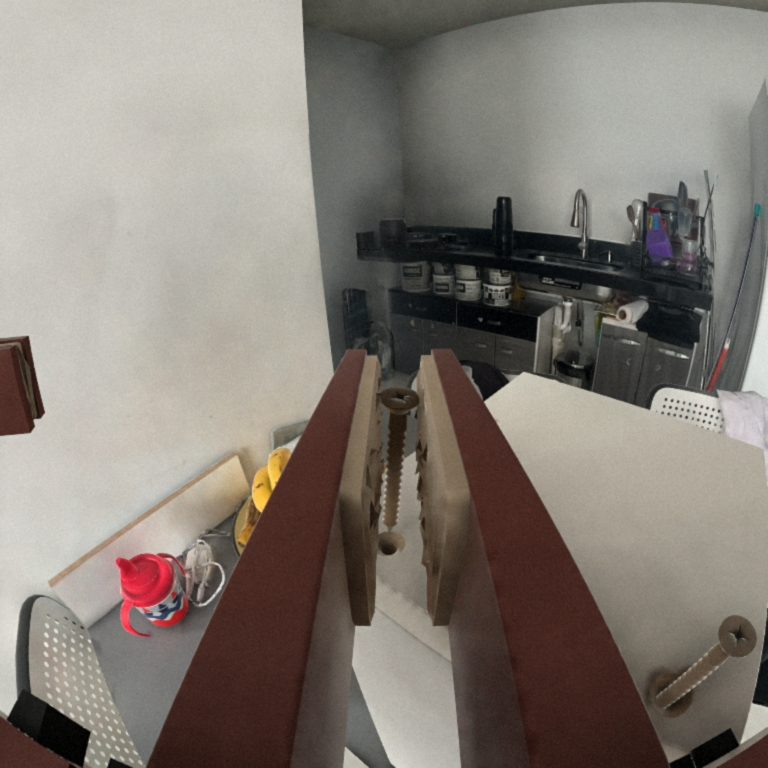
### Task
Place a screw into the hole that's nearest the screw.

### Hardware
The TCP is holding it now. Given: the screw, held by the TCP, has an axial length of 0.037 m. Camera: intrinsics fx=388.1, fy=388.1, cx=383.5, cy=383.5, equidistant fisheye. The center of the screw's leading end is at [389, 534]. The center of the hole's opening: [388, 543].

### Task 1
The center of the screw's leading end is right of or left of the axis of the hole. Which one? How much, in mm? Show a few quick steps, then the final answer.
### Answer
Leading end at [389, 534], hole at [388, 543]
Gap along the axis ≈ 1.2 mm
Pushed straight in, it lands at [389, 537]
Its miss has a component of 1.3 px right
Scale that way ≈ 4.35 px/mm
Offset = 1.3 / 4.35 = 0.3 mm
Answer: 0.3 mm right
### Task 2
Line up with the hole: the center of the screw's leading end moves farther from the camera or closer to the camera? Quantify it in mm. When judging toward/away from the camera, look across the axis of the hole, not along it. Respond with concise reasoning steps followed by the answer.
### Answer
Leading end at [389, 534], hole at [388, 543]
Gap along the axis ≈ 1.2 mm
Pushed straight in, it lands at [389, 537]
Its miss has a component of 5.8 px farther from the camera
Scale that way ≈ 3.2 px/mm
Offset = 5.8 / 3.2 = 1.8 mm
Answer: 1.8 mm closer
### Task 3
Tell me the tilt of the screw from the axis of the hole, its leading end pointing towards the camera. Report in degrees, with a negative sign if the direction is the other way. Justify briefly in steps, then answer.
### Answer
If it were straight, the screw would be seen about 42° from end-on
It's seen about 40° from end-on
Its back end leans 42 - 40 = 2° closer to the camera, so its leading end points farther from the camera
Answer: -2
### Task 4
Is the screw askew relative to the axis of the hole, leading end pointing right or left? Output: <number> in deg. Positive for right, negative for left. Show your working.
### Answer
Leading end at [389, 534]
30 mm back along its center line: [397, 427]
If it were straight, that would be at [379, 425]
The difference has a component of 17.3 px right
At about 5.44 px/mm, that's 17.3 / 5.44 = 3.2 mm
Its back end leans asin(3.2 / 30) = 6° that way, so its leading end points left
Answer: -6
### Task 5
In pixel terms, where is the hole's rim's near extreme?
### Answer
[389, 554]
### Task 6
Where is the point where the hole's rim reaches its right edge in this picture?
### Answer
[402, 542]
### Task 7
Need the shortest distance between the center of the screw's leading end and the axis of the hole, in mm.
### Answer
1.8
